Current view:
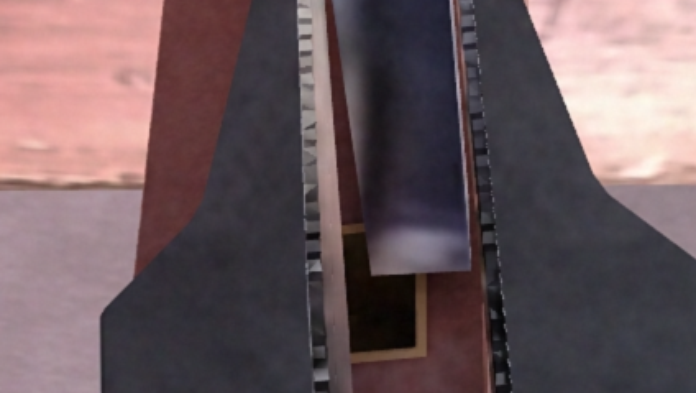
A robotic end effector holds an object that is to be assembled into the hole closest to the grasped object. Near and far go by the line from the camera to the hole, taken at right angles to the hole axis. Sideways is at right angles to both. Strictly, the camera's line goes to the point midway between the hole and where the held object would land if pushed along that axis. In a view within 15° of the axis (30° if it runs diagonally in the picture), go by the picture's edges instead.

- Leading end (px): (420, 234)
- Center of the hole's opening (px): (352, 291)
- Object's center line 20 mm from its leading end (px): (401, 60)
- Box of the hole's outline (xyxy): [287, 226, 416, 358]
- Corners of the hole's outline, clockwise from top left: (293, 239), (416, 226), (415, 347), (287, 358)
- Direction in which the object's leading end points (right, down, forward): [0.10, 0.74, 0.67]
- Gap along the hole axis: 7.7 mm
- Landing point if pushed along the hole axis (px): (442, 275)
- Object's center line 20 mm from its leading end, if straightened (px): (354, 109)
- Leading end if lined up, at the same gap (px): (327, 251)

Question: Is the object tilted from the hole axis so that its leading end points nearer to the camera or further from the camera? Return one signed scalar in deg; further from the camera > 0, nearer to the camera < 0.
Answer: -6

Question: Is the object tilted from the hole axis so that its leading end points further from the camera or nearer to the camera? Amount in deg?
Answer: Nearer, 6°

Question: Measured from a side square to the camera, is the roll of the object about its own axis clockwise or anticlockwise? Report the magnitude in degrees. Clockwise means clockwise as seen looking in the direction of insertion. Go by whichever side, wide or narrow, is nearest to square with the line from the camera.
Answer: Clockwise, 4°

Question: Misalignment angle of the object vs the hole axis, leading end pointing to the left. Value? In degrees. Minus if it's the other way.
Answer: +14
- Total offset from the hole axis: 8.0 mm
